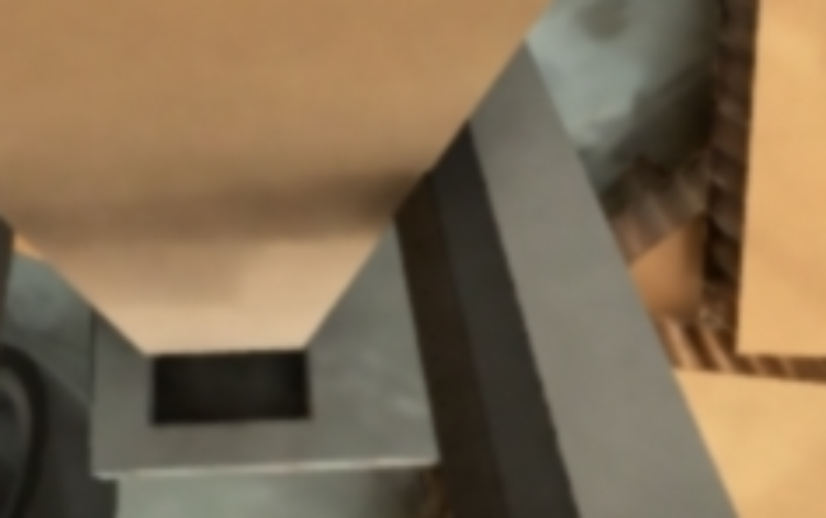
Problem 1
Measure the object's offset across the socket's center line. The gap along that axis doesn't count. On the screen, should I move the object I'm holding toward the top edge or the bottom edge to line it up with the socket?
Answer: bottom
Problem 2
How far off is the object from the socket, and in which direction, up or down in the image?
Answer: 10 mm up
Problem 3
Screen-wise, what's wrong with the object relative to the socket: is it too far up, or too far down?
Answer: It's too far up on the screen.
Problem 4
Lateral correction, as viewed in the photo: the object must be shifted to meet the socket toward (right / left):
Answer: Right
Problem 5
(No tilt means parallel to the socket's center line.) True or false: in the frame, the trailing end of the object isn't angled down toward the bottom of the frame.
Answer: False
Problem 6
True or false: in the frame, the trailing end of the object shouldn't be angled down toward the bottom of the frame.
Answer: True
